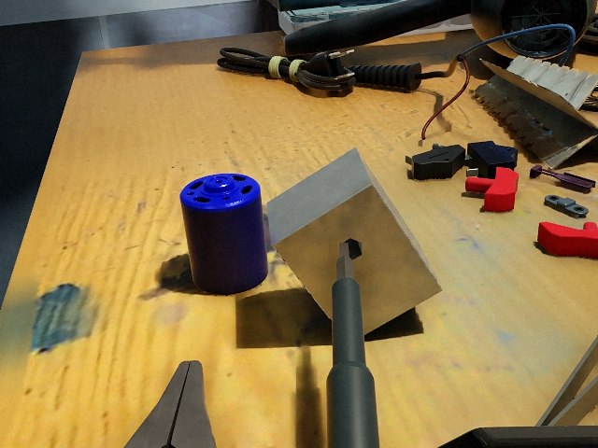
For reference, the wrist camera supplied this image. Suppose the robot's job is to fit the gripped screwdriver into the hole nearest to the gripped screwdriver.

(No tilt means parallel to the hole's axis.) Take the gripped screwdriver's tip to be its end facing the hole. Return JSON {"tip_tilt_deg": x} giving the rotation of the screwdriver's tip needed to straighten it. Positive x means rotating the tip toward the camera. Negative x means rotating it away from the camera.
{"tip_tilt_deg": -7}

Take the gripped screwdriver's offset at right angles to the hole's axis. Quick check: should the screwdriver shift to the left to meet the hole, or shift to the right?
It should shift to the right.

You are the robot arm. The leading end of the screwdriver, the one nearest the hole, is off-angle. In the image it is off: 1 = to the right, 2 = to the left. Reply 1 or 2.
1

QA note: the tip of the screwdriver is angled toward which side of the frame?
Right

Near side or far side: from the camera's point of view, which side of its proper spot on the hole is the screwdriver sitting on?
Near side

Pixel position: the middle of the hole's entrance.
[350, 249]

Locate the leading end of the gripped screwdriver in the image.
[343, 243]

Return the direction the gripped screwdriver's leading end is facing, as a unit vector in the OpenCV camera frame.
[0.02, -0.60, 0.80]

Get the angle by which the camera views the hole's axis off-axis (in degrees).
31

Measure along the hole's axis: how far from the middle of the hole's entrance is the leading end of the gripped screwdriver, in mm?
2.2 mm

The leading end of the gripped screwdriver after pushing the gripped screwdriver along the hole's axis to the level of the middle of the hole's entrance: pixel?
[342, 239]

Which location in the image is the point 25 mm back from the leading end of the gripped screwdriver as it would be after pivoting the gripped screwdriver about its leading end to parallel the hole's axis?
[359, 294]
